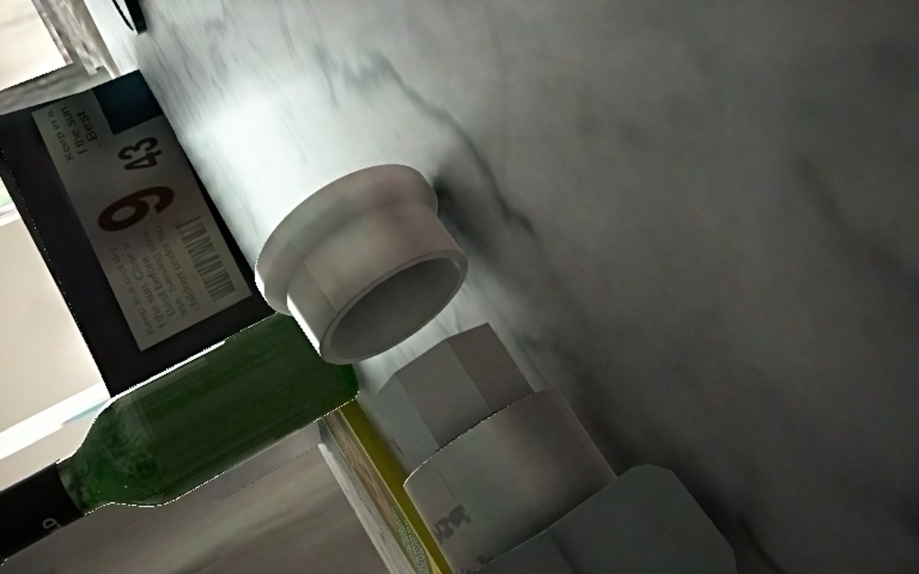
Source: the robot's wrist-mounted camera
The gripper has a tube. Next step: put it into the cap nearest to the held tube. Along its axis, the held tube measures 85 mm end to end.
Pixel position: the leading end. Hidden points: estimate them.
(435, 365)

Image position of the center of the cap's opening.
(397, 310)

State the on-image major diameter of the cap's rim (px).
154 px

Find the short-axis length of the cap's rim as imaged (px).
58 px

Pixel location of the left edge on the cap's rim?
(333, 355)

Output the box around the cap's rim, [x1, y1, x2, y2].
[330, 258, 460, 358]

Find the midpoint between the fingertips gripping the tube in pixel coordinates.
(641, 535)

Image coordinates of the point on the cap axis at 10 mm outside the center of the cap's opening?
(430, 357)

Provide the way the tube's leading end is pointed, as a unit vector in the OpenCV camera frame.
[-0.53, -0.80, 0.30]

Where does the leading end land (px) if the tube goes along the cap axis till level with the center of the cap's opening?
(400, 315)

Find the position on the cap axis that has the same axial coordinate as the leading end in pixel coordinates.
(432, 360)

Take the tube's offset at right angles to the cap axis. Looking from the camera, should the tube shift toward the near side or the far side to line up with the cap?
Near side

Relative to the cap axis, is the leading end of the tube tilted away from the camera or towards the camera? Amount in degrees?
towards, 4 degrees

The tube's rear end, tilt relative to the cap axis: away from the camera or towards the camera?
away
